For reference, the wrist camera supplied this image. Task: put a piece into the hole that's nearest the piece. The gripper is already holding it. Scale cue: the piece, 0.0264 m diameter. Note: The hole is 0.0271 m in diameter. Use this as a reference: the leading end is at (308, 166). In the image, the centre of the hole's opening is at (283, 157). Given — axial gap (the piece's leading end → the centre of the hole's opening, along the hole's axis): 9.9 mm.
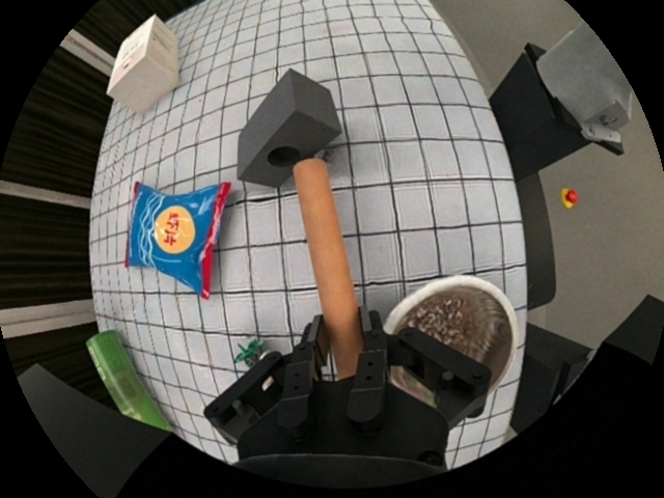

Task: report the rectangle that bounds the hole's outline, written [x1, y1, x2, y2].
[267, 146, 300, 167]

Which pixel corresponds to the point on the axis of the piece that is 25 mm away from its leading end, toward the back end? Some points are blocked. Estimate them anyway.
(315, 194)

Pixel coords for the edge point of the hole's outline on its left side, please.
(267, 160)

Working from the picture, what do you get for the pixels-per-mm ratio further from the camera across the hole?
0.8

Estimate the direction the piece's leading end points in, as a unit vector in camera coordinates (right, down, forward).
[-0.22, -0.97, 0.10]

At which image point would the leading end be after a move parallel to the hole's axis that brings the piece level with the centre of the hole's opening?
(307, 156)

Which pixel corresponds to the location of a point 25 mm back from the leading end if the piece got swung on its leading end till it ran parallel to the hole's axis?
(313, 192)

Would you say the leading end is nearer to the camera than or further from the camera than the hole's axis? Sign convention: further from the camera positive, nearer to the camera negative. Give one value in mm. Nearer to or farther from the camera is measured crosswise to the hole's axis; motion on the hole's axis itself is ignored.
3.8

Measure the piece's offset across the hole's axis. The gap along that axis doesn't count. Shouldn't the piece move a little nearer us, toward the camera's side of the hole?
Yes

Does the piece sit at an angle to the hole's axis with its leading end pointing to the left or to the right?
left

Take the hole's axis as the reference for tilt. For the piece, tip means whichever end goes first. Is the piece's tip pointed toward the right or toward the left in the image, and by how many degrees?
Toward the left, 3°

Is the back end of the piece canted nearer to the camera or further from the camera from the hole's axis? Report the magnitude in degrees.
8 degrees further

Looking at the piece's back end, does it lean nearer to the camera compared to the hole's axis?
no
